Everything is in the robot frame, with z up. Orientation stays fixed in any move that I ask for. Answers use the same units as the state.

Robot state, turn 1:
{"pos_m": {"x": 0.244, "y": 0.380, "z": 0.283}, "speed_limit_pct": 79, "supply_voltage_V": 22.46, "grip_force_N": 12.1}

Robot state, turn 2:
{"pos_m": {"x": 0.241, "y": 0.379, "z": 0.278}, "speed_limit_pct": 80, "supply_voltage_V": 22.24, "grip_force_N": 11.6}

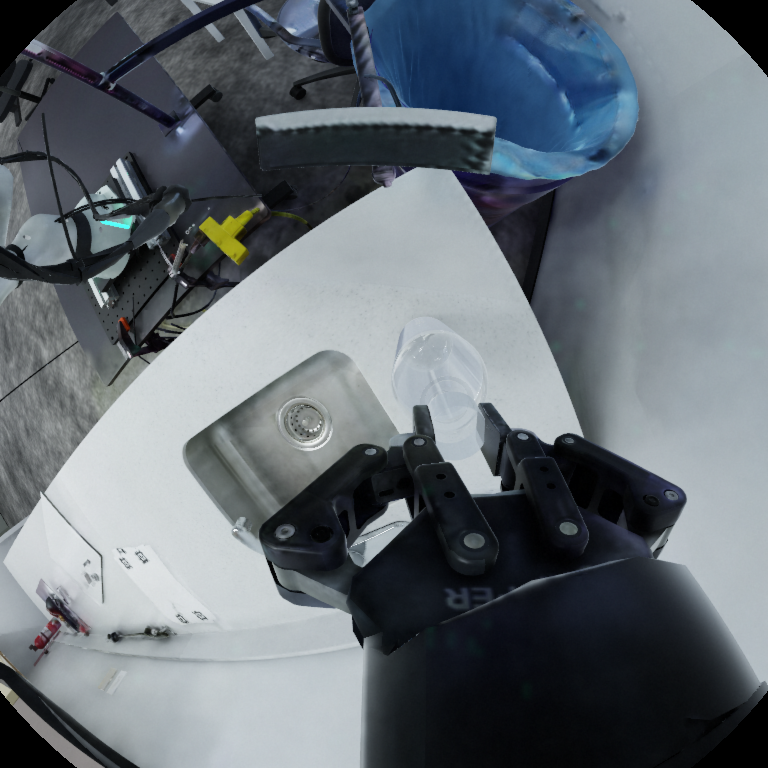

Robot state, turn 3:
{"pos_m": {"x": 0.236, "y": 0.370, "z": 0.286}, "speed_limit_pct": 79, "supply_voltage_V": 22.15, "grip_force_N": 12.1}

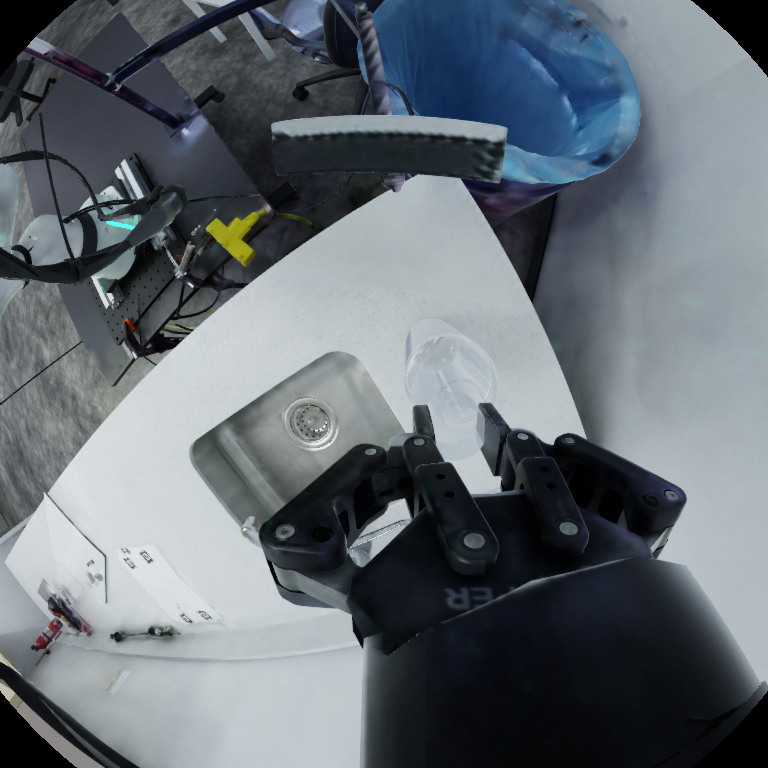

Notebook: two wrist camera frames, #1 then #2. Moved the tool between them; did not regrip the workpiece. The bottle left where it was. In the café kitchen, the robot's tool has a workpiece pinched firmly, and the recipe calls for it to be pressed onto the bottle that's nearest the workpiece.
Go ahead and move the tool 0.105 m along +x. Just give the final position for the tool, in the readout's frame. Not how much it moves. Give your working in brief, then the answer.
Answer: Now at {"x": 0.236, "y": 0.370, "z": 0.286}
Move by {"x": 0.105, "y": 0.000, "z": 0.000}
x: 0.236 + 0.105 = 0.341
y: 0.370 + 0.000 = 0.370
z: 0.286 + 0.000 = 0.286
So: {"x": 0.341, "y": 0.370, "z": 0.286}
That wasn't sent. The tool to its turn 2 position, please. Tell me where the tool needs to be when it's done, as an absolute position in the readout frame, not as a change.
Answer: {"x": 0.241, "y": 0.379, "z": 0.278}
